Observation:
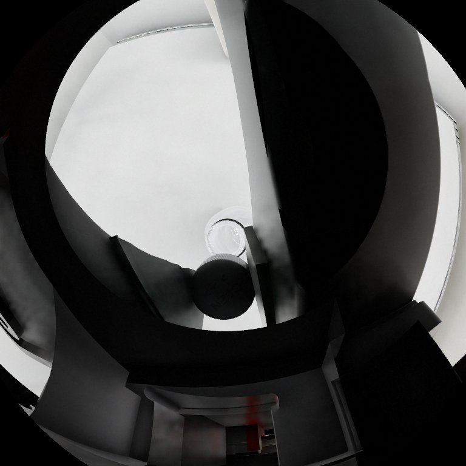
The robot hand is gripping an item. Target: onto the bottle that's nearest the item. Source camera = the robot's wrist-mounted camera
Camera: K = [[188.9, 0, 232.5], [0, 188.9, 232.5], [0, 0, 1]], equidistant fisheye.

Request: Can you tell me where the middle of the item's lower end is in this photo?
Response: [224, 282]

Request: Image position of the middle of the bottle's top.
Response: [223, 241]

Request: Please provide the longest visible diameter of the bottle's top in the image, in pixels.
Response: 38

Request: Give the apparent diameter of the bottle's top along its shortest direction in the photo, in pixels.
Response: 36

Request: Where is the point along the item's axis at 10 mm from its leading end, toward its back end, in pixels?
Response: [222, 289]

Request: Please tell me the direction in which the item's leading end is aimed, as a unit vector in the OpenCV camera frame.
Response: [0.04, -0.07, 1.00]

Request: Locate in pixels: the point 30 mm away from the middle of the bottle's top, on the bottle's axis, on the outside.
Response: [212, 245]

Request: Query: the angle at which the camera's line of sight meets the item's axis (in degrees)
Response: 19

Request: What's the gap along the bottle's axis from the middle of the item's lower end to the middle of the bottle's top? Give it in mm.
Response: Can't tell exactly from nearly end-on: probably 24 to 37 mm. A side view would help.

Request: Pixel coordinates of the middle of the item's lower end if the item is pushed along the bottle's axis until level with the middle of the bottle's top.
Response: [233, 268]

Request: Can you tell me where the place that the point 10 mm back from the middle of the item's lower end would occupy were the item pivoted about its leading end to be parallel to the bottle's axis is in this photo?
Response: [220, 288]

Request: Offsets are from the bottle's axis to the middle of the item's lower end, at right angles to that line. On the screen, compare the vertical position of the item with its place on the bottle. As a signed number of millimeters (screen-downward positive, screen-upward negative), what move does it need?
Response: -18.4 mm

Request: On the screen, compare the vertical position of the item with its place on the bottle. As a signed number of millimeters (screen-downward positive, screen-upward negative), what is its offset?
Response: +18.4 mm

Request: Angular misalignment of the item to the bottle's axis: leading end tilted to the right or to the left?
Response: Left
